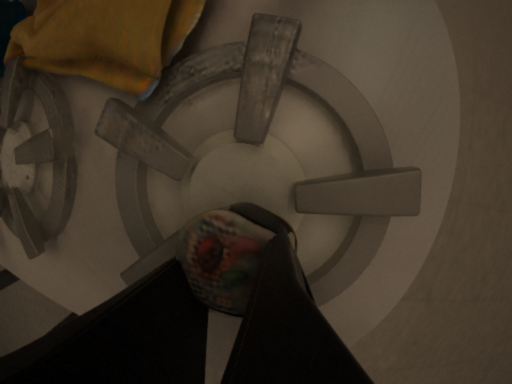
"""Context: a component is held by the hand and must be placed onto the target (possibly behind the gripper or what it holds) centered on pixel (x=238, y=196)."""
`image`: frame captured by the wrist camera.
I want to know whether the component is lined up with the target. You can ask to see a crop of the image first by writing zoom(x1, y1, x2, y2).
zoom(110, 110, 350, 350)
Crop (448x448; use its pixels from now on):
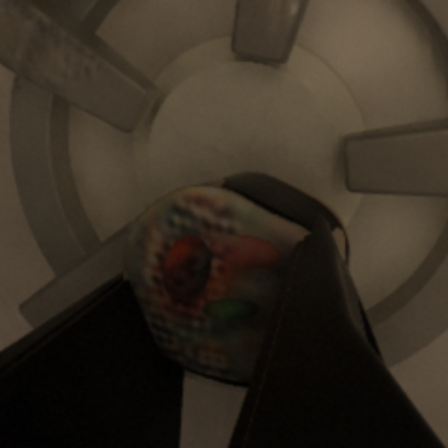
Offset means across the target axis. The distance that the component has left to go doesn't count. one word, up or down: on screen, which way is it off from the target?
down
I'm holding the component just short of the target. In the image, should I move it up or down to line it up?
up
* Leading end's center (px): (265, 255)
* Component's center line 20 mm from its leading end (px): (242, 306)
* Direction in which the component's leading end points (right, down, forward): [0.16, -0.19, 0.97]
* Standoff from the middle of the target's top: 15.5 mm
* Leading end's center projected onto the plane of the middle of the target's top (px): (277, 227)
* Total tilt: 1°
